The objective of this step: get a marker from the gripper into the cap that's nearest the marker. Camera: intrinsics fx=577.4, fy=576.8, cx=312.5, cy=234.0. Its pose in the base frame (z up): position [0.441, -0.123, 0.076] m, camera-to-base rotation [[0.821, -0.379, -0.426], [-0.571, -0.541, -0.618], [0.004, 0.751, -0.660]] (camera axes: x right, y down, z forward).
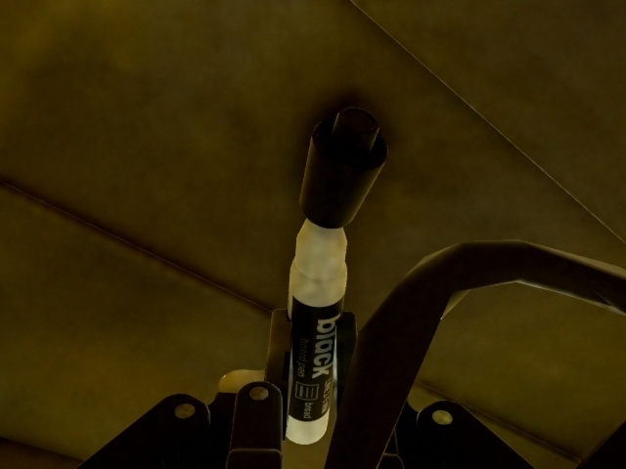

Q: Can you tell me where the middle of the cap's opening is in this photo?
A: (327, 207)
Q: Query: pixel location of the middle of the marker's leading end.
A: (324, 214)
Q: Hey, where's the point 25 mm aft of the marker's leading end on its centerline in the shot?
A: (318, 277)
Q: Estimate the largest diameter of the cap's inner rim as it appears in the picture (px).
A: 54
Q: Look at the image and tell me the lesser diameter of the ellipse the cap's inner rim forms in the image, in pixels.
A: 38
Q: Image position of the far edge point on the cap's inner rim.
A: (333, 190)
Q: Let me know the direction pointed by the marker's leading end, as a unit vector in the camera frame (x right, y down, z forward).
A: [0.06, -0.74, -0.67]
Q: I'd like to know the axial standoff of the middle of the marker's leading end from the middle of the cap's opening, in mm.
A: 2
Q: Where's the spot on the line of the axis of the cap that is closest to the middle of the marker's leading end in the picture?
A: (325, 213)
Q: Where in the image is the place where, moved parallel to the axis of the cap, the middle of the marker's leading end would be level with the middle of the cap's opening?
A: (326, 208)
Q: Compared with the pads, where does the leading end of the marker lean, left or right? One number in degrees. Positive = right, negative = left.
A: 1
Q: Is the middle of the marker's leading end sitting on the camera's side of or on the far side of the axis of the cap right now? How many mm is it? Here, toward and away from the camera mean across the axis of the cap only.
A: 0 mm
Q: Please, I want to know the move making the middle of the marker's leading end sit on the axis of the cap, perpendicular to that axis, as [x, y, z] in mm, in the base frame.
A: [0.1, -0.1, -0.4]
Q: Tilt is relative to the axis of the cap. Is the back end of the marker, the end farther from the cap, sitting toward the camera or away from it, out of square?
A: Toward the camera
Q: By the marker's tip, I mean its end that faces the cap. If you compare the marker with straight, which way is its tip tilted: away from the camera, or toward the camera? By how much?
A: Away from the camera, 4 degrees
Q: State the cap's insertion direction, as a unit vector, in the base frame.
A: [0.74, 0.67, 0.01]
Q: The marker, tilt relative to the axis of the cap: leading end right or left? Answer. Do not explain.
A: left
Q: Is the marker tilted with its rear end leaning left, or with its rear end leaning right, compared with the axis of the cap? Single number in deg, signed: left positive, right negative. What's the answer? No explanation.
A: -11
